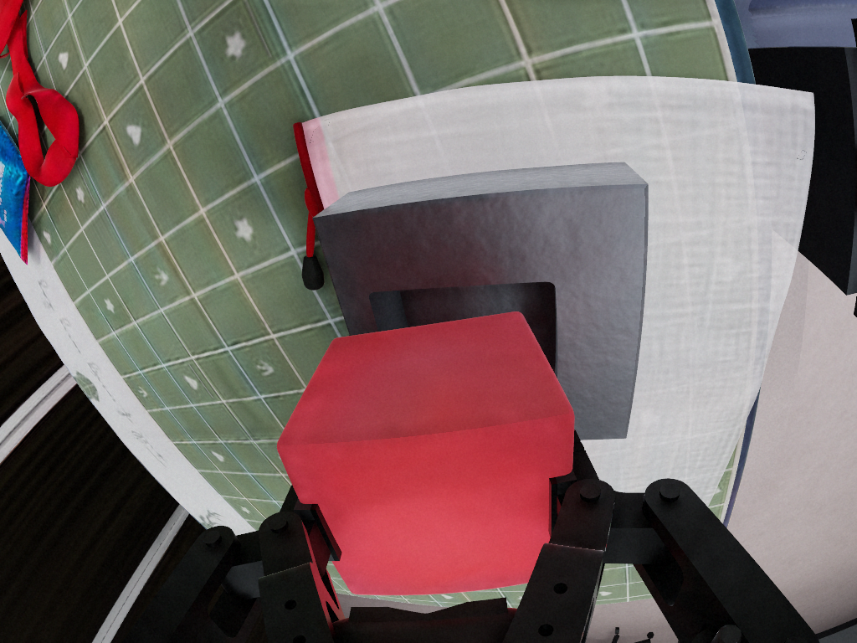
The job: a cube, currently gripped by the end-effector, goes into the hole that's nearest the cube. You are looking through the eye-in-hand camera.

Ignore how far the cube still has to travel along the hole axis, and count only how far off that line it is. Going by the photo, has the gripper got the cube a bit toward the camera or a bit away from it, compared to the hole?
A bit away from the camera, 3.1 mm.
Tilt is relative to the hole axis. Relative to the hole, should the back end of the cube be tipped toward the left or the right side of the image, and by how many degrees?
Toward the left side, 9.7 degrees
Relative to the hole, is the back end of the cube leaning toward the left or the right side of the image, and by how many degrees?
Toward the right side, 9.7 degrees
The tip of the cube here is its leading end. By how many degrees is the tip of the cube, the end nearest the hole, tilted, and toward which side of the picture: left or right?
9.7° to the left
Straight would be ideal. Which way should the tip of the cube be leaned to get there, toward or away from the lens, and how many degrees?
Toward the lens, 12.9°
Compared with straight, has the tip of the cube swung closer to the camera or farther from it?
farther
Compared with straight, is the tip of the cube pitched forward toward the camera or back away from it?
The tip is pitched back away from the camera.
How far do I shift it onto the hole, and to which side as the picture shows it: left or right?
8.0 mm to the right
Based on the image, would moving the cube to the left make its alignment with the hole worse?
Yes
